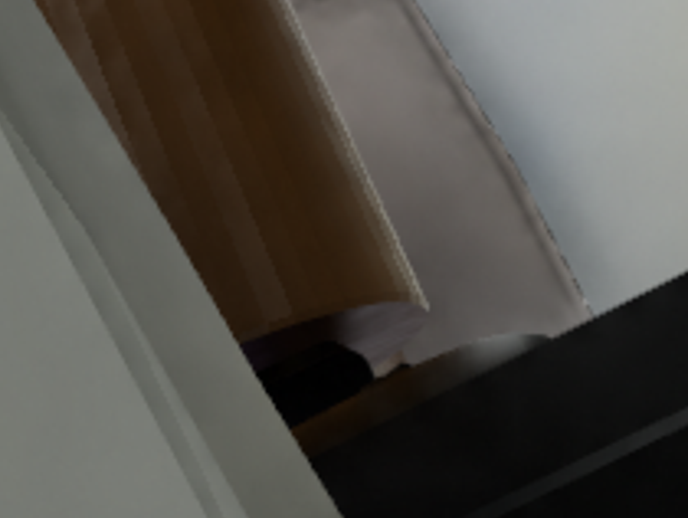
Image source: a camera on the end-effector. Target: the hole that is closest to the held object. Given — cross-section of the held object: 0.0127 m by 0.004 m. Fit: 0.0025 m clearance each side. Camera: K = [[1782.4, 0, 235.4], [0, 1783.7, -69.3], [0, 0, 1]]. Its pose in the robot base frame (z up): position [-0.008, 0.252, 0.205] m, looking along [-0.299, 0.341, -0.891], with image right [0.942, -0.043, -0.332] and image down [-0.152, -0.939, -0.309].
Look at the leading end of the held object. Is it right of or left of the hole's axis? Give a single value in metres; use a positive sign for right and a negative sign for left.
0.004

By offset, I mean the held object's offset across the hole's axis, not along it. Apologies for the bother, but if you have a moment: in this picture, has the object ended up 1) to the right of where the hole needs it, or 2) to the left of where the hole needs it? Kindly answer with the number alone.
1

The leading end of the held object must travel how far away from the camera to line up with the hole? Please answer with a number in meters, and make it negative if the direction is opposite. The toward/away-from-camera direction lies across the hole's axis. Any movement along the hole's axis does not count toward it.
0.002

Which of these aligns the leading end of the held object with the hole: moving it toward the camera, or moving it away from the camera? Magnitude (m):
away, 0.002 m

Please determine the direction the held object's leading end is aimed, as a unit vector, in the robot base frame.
[-0.36, 0.93, 0.06]

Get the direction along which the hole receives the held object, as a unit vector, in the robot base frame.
[-0.35, 0.94, 0.00]

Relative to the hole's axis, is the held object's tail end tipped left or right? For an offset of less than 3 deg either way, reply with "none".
none

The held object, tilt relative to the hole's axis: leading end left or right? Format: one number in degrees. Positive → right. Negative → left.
-1

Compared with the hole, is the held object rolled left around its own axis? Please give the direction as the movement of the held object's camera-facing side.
no

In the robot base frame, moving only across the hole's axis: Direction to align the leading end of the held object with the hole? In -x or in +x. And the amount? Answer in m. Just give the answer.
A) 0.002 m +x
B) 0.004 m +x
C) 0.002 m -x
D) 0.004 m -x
D

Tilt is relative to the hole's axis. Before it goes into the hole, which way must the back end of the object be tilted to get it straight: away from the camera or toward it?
The back end must be tilted 3° toward the camera.

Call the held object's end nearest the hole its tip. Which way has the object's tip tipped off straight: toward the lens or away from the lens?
Toward the lens, by 3°.

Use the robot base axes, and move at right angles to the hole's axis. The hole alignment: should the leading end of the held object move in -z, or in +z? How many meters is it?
-z, 0.001 m

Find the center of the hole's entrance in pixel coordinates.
(240, 394)

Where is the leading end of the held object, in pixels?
(284, 378)

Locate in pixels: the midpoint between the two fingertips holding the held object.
(349, 494)

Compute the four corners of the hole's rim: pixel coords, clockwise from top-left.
(119, 439), (328, 337), (357, 352), (159, 447)

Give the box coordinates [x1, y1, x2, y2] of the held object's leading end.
[205, 339, 361, 416]

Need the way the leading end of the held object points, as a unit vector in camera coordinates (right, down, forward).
[-0.40, -0.84, 0.38]

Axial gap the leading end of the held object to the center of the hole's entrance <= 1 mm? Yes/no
yes

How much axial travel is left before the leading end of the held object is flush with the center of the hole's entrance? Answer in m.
0.001 m

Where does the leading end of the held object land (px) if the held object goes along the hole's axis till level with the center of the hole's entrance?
(281, 371)
